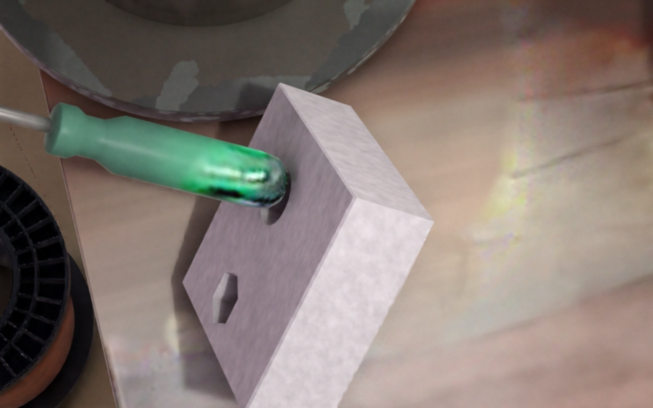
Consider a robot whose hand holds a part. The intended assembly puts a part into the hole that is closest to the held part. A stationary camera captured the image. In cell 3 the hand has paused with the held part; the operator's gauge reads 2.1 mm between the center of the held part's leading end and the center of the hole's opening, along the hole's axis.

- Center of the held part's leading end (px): (280, 185)
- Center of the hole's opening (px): (275, 195)
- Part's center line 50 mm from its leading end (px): (108, 142)
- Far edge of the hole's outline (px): (263, 192)
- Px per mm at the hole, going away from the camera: 1.5
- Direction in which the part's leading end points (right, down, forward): [0.89, 0.22, 0.39]
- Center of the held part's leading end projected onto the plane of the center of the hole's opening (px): (286, 187)
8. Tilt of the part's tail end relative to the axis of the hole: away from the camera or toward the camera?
Away
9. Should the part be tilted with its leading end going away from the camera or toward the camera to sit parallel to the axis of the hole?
Away
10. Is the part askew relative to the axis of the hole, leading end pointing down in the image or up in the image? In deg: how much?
Up, 3°
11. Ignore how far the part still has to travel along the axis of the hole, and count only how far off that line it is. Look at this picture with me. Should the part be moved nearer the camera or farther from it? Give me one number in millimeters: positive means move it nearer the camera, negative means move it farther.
-5.3 mm
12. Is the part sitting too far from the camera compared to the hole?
No
